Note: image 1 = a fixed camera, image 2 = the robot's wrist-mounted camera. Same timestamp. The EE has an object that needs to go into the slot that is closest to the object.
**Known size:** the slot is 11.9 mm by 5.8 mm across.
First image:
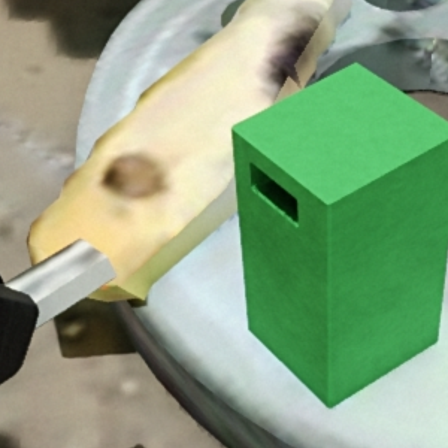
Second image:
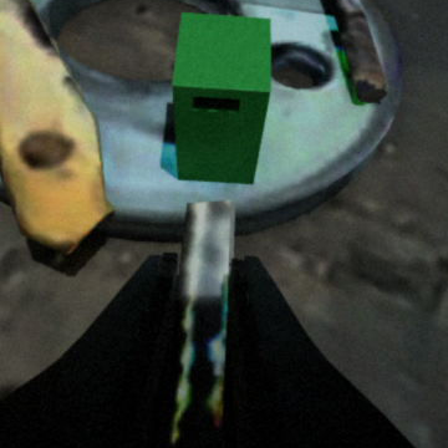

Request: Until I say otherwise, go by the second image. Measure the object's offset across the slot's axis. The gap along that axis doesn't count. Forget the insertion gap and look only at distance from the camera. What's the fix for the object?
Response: Move it away from the camera.
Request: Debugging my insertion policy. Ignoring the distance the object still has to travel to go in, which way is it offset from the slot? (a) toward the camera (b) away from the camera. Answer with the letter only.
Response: a
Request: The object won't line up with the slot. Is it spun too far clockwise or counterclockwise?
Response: It's spun 19.8° too far counterclockwise.
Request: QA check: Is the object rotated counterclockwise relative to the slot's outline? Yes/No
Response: Yes
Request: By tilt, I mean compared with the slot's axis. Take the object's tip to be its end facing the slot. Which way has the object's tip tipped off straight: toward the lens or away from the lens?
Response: Toward the lens, by 5.9°.
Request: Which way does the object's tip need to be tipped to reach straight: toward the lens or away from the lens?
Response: Away from the lens, by 5.9°.
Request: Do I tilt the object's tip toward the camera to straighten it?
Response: No.
